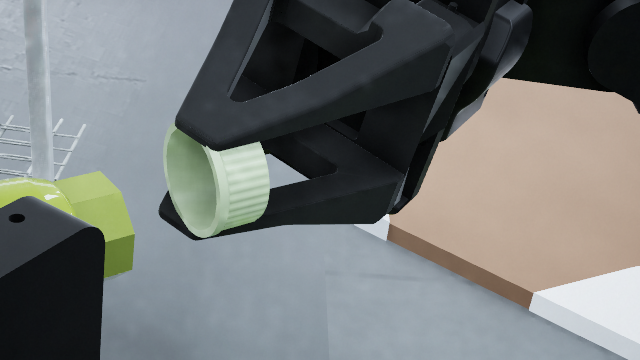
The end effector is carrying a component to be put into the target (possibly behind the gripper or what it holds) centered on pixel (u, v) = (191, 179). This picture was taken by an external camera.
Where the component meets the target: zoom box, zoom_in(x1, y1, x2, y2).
zoom_in(20, 30, 350, 360)
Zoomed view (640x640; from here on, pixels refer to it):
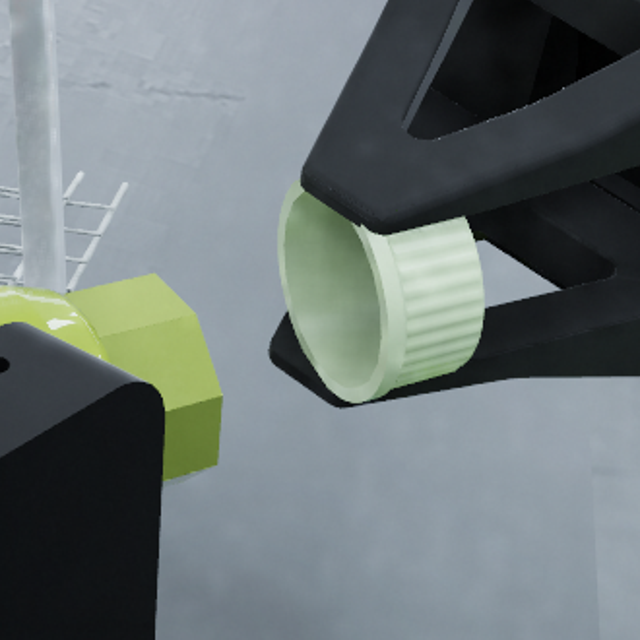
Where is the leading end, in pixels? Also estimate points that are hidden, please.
(170, 377)
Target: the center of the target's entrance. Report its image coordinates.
(331, 290)
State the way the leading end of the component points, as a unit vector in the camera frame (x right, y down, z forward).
[0.78, -0.22, 0.59]
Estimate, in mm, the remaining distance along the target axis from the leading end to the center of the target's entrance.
30.3 mm
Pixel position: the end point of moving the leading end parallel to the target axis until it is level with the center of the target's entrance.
(383, 320)
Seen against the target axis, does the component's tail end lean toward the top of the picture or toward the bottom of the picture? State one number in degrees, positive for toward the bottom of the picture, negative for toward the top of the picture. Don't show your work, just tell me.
0.0
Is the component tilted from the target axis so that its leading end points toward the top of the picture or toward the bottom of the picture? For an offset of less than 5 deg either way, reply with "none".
none
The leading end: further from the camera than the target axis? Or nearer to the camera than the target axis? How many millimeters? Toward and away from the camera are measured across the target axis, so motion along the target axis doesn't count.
13.3 mm nearer
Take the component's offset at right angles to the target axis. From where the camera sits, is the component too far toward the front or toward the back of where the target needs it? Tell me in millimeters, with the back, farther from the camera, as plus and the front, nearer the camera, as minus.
-13.3 mm
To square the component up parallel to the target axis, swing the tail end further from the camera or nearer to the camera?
Further
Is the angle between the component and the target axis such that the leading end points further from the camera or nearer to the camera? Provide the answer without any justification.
Further
